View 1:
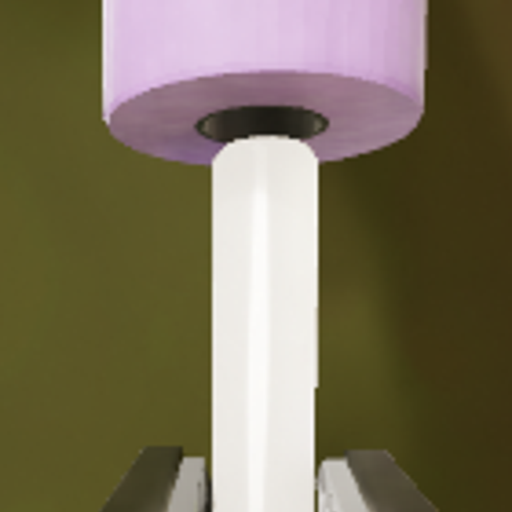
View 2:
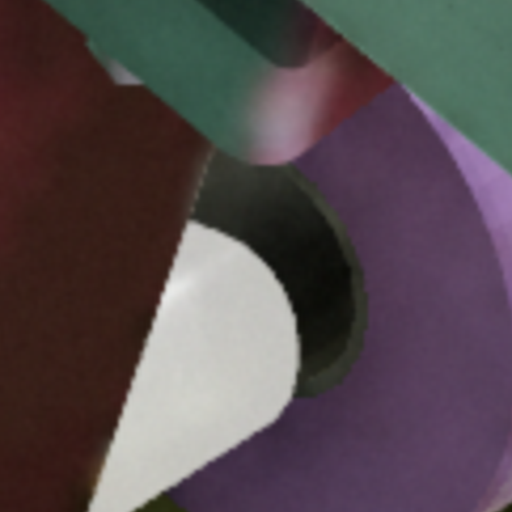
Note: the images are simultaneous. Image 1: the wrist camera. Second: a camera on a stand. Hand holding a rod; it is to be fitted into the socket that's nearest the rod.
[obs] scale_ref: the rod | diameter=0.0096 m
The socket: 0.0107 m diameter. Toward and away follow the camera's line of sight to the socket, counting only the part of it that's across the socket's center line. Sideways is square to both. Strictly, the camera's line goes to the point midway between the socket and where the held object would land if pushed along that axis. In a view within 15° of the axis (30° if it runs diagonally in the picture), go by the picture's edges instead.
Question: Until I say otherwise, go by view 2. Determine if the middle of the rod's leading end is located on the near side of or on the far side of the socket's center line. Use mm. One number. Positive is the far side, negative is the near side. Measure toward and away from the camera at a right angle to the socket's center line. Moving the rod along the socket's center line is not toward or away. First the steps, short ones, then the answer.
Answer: View 2: leading end at (226, 314), socket at (254, 266)
View 1: leading end at (265, 149), socket at (261, 126)
Let g be the gap along the axis, d the offset away from view 2's camera, and s the offset downward in view 2
s ≈ 1.1 mm
In view 2 it looks 2.1 mm out along the axis: 0.74 g + 0.67 d = 2.1
In view 1 it looks 1.9 mm out along the axis: 0.96 g + 0.26 d + 0.13 s = 1.9
Solving: g = 1.4 mm, d = 1.6 mm
Final answer: 1.6
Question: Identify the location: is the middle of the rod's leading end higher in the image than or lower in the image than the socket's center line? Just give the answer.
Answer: lower
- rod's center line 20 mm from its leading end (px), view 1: (263, 367)
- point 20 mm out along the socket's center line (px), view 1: (260, 350)
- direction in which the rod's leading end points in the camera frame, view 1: [0.00, -1.00, -0.07]
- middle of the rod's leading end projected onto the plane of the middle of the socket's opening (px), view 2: (249, 300)
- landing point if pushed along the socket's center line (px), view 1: (265, 132)
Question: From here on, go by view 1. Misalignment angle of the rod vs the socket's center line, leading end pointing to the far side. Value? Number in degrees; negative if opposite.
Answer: 0
